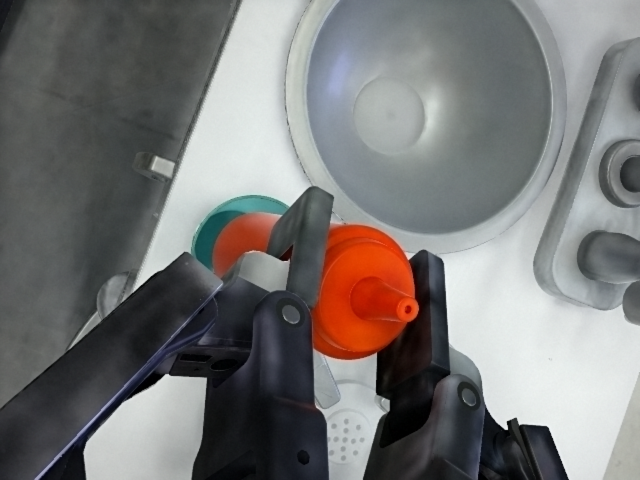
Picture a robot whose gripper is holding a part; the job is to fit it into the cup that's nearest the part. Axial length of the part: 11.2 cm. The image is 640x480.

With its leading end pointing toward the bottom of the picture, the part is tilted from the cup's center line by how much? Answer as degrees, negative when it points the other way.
-1.3
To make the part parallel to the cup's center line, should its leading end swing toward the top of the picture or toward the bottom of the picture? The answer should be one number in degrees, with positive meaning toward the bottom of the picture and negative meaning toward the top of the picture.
1.3
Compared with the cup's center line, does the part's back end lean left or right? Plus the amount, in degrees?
6.8° right
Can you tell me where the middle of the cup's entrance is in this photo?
(254, 257)
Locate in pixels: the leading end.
(256, 257)
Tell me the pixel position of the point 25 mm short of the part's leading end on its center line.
(278, 265)
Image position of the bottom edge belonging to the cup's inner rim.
(254, 316)
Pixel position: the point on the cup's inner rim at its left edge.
(193, 259)
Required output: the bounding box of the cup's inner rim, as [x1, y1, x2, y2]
[193, 198, 311, 316]
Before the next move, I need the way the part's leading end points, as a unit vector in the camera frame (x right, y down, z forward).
[-0.39, -0.08, 0.92]
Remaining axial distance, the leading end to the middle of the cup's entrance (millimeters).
Unclear when looking along the axis: about 0 to 15 mm. A side view would settle it.
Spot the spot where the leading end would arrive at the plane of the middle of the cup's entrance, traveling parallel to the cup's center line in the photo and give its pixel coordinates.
(254, 256)
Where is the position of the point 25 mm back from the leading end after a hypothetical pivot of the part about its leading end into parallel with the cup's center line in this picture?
(269, 263)
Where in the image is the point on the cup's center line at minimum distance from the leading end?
(255, 258)
